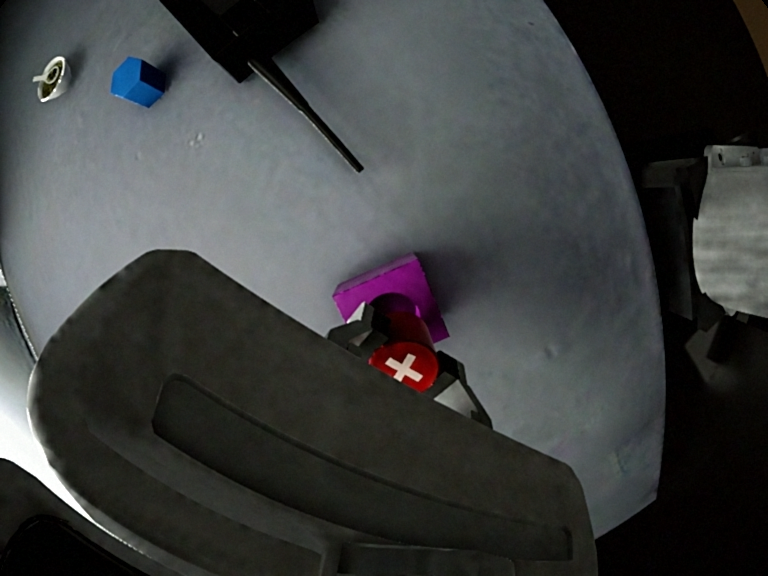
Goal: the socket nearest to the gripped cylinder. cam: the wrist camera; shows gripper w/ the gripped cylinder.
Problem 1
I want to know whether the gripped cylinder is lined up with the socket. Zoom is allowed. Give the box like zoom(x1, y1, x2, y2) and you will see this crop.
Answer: zoom(350, 250, 480, 380)
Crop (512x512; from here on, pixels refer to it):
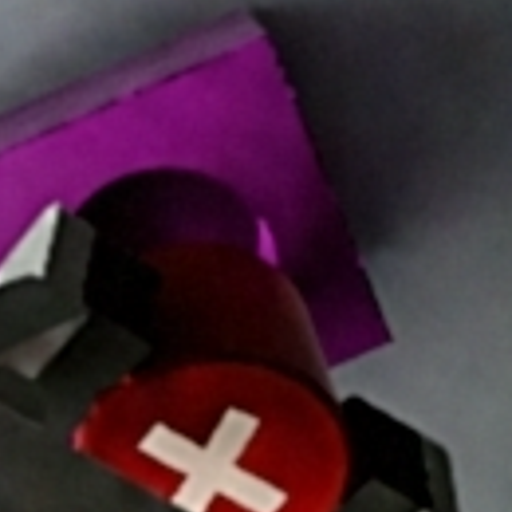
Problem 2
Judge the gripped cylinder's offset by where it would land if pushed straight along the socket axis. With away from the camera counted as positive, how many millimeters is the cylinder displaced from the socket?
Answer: 5.9 mm
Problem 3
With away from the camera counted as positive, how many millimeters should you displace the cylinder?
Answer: -5.9 mm
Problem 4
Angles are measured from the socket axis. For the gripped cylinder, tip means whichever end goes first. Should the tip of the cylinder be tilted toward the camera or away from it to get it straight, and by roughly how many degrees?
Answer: Away from the camera, 6.8°
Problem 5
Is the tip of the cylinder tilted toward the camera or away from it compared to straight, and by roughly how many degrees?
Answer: Toward the camera, 6.8°
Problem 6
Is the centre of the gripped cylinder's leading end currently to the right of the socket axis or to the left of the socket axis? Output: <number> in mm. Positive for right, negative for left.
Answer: +2.1
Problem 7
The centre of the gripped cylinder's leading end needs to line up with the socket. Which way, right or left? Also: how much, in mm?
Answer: left, 2.1 mm
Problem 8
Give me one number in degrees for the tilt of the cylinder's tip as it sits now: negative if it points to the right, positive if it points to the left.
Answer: -1.6°
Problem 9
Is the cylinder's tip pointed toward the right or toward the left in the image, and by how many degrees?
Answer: Toward the right, 1.6°
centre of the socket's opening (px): (165, 276)
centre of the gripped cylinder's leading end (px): (195, 346)
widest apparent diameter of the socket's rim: 225 px
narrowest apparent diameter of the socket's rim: 212 px
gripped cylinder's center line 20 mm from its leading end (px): (208, 425)
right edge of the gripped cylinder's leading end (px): (310, 323)
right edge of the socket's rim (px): (275, 253)
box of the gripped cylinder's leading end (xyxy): [77, 238, 311, 445]
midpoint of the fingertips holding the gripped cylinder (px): (222, 360)
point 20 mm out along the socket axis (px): (174, 326)
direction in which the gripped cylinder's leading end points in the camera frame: [-0.03, -0.33, 0.94]
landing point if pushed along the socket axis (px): (188, 312)
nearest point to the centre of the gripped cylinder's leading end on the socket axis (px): (171, 307)
